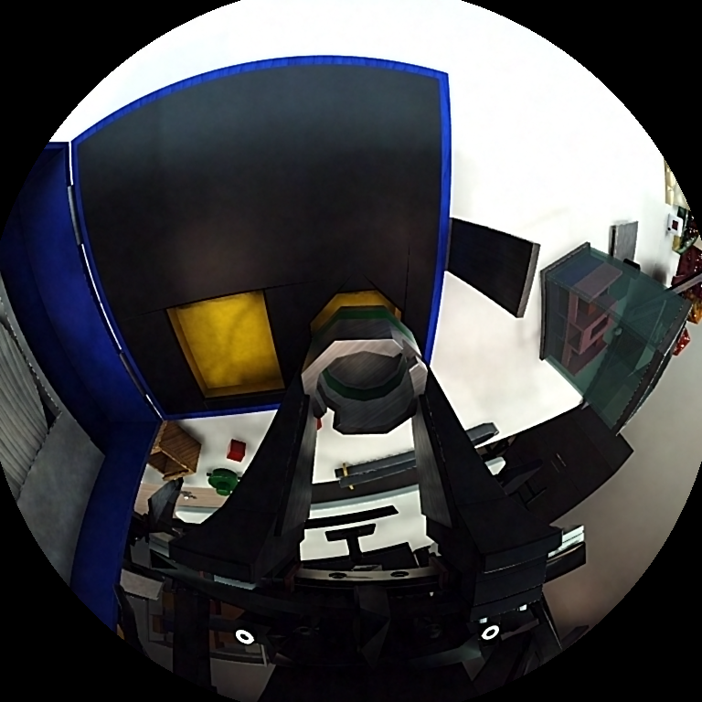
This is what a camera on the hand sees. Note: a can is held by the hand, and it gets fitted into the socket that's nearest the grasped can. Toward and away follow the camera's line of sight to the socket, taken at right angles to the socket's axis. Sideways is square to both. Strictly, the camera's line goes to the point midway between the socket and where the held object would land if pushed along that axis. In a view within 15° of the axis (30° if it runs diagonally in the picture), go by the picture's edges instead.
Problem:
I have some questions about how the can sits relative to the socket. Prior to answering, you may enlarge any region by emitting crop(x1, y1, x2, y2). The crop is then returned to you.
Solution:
crop(270, 260, 450, 440)
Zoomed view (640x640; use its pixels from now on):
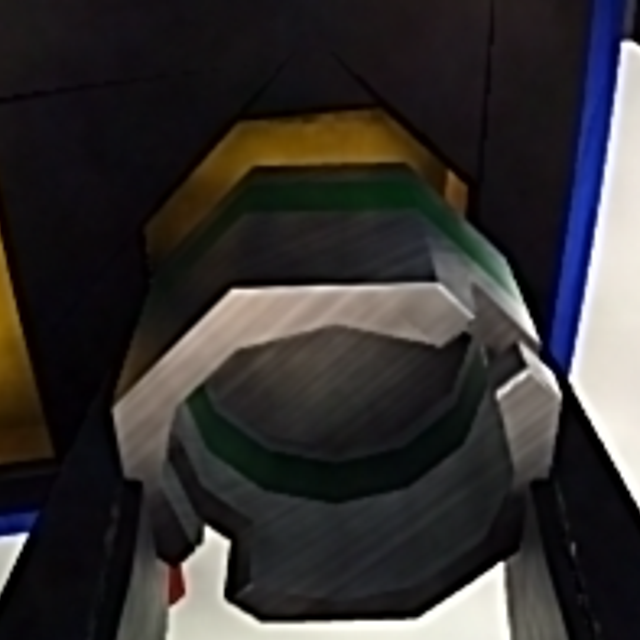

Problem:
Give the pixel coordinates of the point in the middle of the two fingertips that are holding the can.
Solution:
(334, 374)

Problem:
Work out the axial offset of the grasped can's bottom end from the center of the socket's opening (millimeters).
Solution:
11.8 mm

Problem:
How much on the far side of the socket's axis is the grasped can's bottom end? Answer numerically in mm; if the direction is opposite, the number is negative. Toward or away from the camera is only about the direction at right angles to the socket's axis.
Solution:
0.4

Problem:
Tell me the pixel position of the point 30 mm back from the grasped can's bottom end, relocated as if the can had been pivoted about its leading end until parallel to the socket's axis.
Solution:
(404, 494)

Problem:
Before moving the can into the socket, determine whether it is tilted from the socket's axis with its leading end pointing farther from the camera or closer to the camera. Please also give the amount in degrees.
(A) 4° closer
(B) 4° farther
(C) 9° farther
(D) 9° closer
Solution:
C

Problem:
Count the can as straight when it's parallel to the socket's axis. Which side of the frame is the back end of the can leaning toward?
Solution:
Left

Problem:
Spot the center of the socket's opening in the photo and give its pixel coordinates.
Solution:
(313, 270)

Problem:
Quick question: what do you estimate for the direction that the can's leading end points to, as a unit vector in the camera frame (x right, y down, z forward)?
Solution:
[0.03, -0.50, 0.87]
